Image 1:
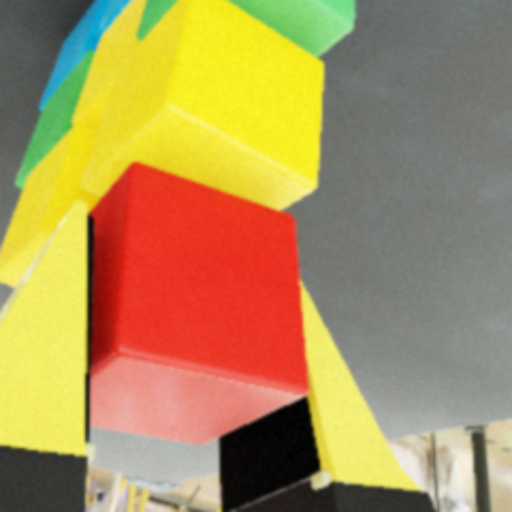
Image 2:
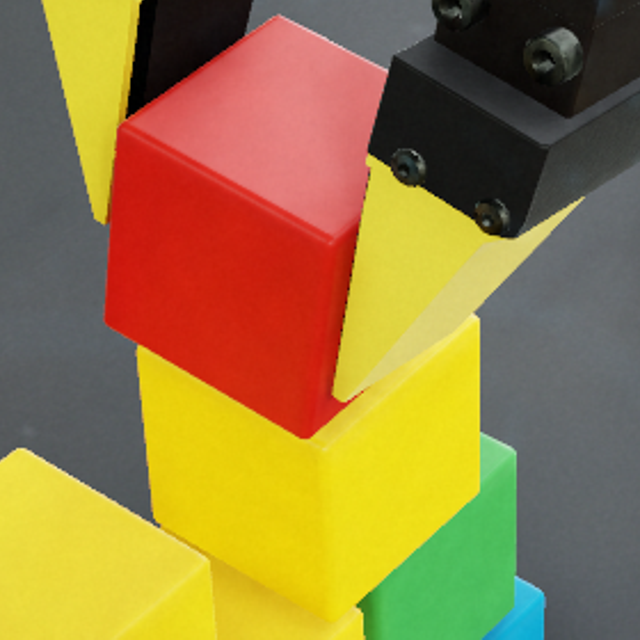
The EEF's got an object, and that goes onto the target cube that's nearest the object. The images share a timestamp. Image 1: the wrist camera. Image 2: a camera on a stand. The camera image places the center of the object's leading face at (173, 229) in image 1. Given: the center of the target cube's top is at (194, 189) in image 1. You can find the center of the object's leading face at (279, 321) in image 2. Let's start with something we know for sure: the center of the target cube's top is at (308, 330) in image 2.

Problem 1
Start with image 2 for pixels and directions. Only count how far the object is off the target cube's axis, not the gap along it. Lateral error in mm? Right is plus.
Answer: -3.4 mm

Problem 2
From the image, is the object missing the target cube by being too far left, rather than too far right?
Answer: Yes

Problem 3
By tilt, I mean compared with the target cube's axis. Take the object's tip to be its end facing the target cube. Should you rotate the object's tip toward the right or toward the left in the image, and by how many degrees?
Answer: Toward the right, 8°

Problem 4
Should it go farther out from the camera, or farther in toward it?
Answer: Farther out from the camera, 4.4 mm.

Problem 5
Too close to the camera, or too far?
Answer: Too close.

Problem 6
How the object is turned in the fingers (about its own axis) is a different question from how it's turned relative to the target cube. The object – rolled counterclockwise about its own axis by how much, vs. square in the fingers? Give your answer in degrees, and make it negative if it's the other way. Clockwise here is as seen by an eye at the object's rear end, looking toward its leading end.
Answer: 2

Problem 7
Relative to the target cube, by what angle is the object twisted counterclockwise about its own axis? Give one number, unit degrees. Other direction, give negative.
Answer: 4

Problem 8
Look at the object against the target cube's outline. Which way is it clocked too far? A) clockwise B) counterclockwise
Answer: B
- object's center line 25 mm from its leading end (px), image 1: (167, 374)
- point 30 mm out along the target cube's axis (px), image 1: (161, 360)
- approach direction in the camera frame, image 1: [0.14, -0.78, 0.61]
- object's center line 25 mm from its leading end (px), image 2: (299, 154)
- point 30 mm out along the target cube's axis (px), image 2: (298, 130)
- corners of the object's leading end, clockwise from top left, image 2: (99, 326), (255, 206), (455, 316), (305, 447)
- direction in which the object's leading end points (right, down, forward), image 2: [-0.11, 0.76, 0.64]
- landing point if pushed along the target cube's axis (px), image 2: (281, 356)
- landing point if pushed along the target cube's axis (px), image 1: (179, 203)
